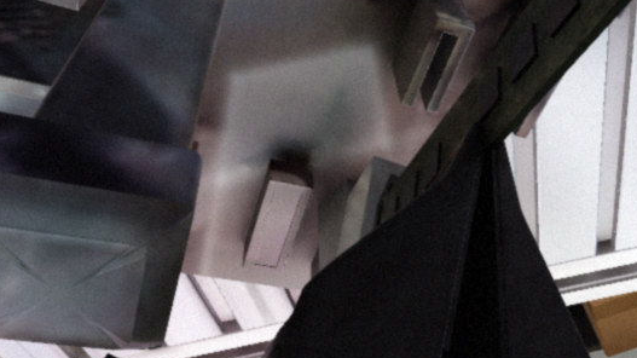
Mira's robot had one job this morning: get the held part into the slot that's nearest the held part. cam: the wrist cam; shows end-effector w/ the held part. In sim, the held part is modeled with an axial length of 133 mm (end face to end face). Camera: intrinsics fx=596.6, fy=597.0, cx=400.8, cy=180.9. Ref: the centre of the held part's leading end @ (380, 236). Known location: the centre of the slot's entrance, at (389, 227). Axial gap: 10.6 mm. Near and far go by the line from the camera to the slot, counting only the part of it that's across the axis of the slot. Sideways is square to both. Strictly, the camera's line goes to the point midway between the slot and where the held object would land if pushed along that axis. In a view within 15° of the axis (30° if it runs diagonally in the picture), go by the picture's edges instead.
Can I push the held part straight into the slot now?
Not yet. Swing the held part's back end 4° toward the viewer, pivoting on its leading end. Move the held part 12 mm away from the viewer. Then guide it straight in.
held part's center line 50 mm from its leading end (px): (456, 144)
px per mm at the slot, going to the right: 2.9
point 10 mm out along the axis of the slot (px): (399, 213)
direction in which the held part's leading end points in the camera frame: [-0.42, 0.55, 0.73]
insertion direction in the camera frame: [-0.38, 0.52, 0.77]
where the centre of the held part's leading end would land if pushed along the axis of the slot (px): (369, 250)
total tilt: 4°
